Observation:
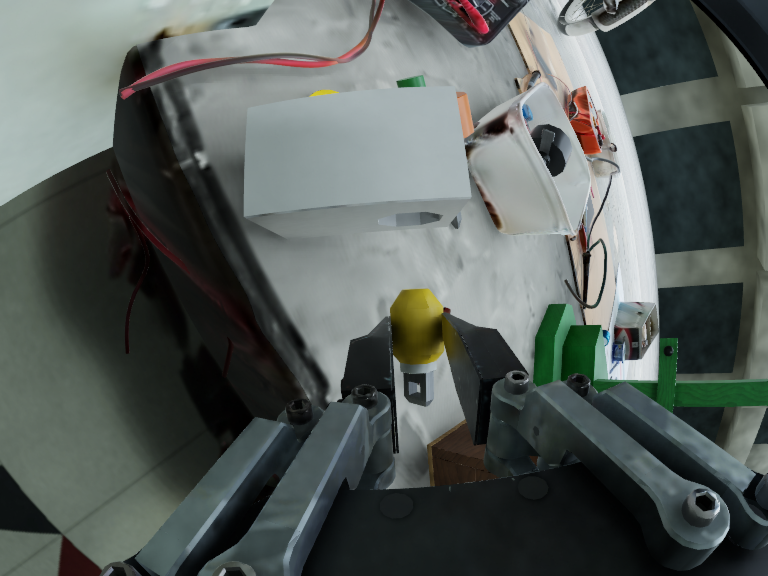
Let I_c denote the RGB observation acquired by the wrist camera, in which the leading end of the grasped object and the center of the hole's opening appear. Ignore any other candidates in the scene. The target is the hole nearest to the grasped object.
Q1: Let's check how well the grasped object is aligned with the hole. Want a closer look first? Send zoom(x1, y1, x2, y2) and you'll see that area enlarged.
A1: zoom(270, 150, 610, 490)
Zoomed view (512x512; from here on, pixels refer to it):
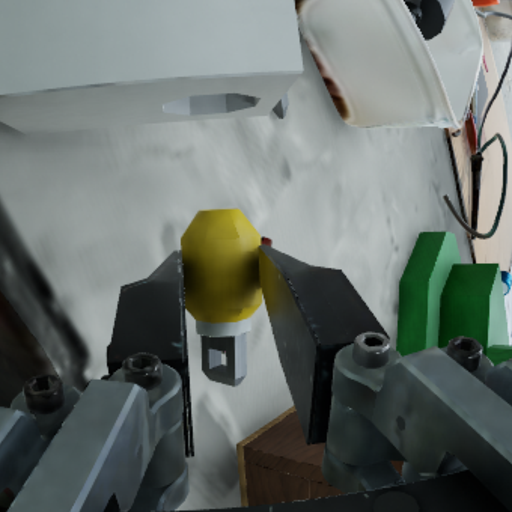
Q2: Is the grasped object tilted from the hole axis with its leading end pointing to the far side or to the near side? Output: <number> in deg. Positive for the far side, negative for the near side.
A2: -1
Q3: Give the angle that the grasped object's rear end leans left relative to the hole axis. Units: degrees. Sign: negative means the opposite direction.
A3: 2
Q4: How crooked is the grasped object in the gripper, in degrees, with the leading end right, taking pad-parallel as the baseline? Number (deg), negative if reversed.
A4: 1
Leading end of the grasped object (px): (218, 209)
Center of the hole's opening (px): (210, 105)
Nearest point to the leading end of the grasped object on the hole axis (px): (218, 209)
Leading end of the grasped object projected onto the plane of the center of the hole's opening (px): (210, 103)
